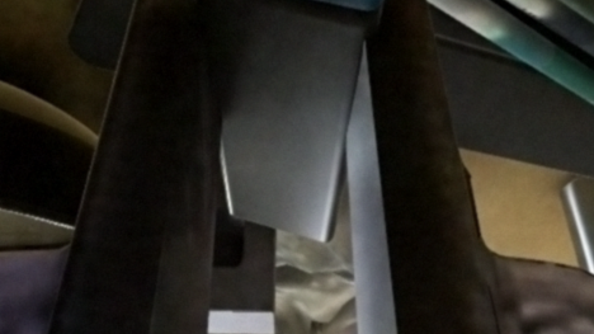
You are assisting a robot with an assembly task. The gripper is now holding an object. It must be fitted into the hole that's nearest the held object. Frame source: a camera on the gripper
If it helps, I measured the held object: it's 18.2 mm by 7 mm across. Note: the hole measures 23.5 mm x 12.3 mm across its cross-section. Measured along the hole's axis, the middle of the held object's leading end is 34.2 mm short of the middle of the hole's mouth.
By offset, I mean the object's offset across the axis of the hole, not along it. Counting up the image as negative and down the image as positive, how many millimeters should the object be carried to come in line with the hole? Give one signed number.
-4 mm

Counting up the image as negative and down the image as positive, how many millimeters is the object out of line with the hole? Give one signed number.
+4 mm

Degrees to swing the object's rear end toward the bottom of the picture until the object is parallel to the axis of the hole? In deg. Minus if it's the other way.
5

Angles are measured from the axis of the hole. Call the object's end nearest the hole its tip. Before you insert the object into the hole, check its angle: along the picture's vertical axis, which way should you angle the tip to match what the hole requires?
Up

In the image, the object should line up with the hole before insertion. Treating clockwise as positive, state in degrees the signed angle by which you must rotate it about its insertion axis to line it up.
-15°

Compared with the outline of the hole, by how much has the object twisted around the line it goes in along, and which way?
Clockwise, 15°.

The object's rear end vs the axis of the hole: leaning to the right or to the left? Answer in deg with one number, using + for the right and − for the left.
0

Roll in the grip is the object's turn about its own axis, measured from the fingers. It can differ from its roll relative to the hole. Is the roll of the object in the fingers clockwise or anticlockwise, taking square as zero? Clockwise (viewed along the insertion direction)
Clockwise

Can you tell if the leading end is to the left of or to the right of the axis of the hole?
Right
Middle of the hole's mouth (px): (190, 236)
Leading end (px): (283, 211)
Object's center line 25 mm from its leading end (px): (284, 144)
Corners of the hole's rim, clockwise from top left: (141, 206), (245, 208), (242, 267), (133, 264)
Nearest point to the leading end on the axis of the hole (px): (167, 186)
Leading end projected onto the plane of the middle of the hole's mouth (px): (282, 256)
